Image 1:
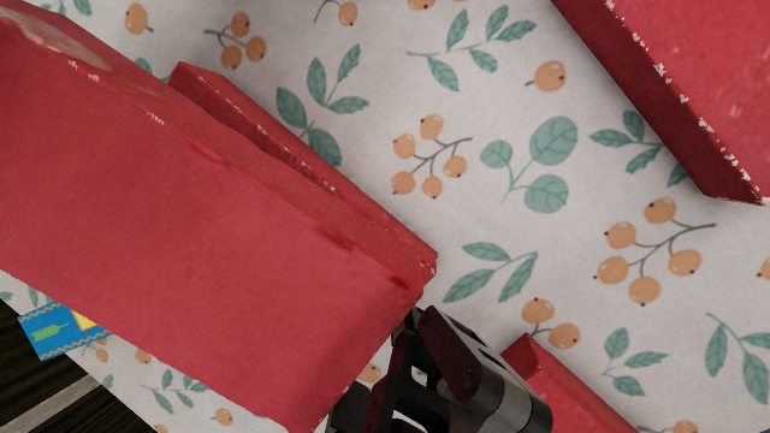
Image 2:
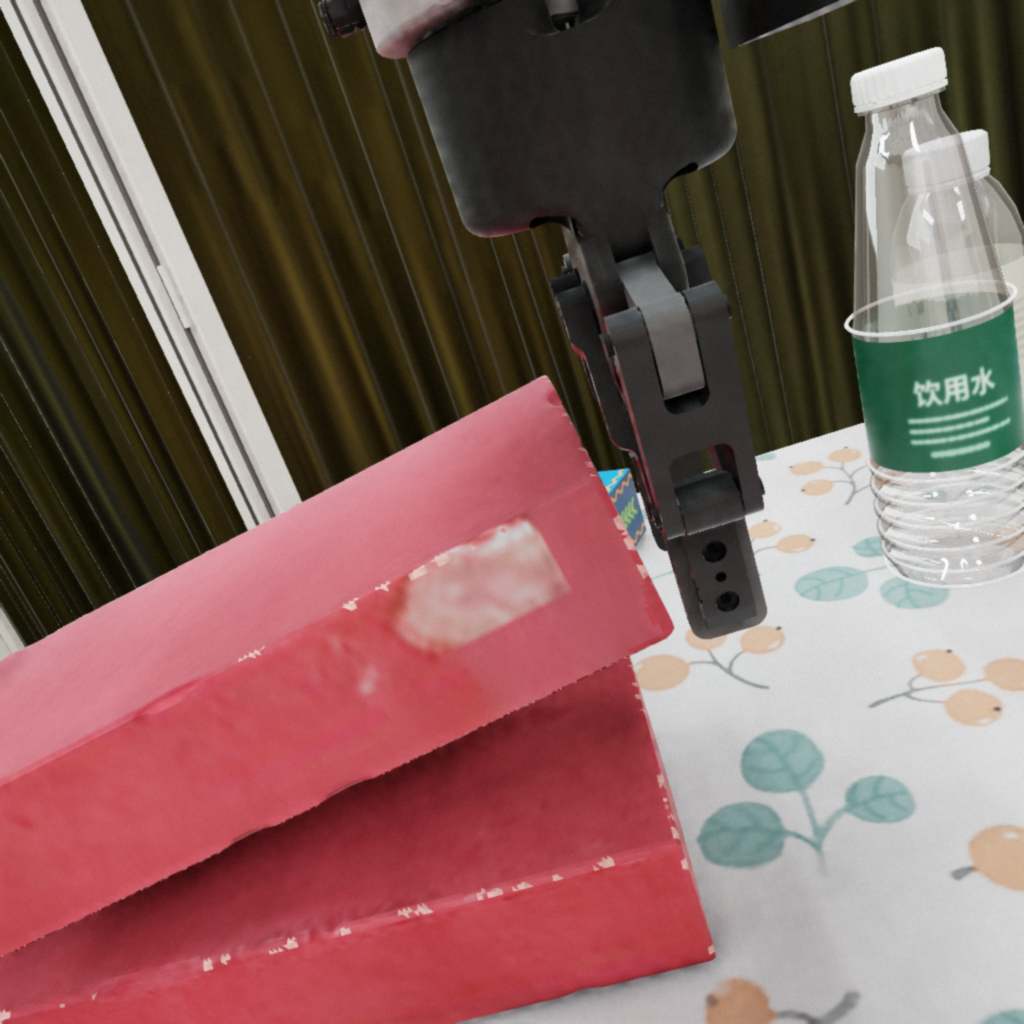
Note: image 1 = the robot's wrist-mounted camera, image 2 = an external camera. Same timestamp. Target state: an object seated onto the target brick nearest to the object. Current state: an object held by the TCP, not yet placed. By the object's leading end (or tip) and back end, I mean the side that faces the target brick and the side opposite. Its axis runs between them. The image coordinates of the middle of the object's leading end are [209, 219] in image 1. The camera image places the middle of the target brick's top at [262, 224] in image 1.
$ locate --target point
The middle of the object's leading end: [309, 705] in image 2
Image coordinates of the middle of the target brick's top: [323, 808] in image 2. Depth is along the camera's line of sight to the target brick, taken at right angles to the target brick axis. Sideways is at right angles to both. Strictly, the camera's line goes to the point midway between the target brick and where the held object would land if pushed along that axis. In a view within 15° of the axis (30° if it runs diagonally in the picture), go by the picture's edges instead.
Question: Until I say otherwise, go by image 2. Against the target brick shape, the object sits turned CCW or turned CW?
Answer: CCW

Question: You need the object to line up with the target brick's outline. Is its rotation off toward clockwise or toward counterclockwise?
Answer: It's off toward counterclockwise.

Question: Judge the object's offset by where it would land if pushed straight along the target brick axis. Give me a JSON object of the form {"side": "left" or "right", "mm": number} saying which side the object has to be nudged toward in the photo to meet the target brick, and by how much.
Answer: {"side": "left", "mm": 10.8}

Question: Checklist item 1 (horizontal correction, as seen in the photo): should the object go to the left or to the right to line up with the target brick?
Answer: Left

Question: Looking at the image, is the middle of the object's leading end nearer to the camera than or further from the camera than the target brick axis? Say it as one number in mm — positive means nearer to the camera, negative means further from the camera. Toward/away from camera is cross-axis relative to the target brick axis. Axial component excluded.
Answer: +9.6

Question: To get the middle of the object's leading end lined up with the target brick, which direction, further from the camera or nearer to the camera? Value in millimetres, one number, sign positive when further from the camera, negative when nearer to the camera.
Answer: +9.6

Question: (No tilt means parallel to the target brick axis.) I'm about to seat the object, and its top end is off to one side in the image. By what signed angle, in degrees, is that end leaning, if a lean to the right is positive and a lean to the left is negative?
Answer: -9°

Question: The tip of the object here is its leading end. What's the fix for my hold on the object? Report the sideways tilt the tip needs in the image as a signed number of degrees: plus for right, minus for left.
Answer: -9°

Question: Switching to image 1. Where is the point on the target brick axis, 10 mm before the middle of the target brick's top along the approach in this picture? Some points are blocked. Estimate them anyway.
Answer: [255, 227]

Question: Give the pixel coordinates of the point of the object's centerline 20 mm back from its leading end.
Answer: [188, 229]

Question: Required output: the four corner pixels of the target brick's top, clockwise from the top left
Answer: [177, 57], [437, 273], [340, 378], [113, 183]

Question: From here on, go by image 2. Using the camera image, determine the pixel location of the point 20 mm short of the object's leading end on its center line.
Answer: [275, 659]

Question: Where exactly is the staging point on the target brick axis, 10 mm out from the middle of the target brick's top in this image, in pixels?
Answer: [312, 787]

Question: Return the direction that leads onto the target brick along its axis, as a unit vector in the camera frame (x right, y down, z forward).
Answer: [0.30, 0.88, 0.36]

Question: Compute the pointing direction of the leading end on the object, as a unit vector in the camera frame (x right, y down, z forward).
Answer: [0.46, 0.82, 0.35]

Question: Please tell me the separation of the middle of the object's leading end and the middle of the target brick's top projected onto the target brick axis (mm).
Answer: 43.9

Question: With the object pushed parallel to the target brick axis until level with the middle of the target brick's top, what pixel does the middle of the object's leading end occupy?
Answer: [358, 806]

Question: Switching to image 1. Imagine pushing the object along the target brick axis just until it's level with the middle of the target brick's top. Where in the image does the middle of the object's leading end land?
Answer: [251, 208]

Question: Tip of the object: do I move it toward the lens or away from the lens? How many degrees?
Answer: Toward the lens, 6°

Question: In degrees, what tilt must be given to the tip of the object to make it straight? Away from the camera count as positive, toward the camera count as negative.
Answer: -6°
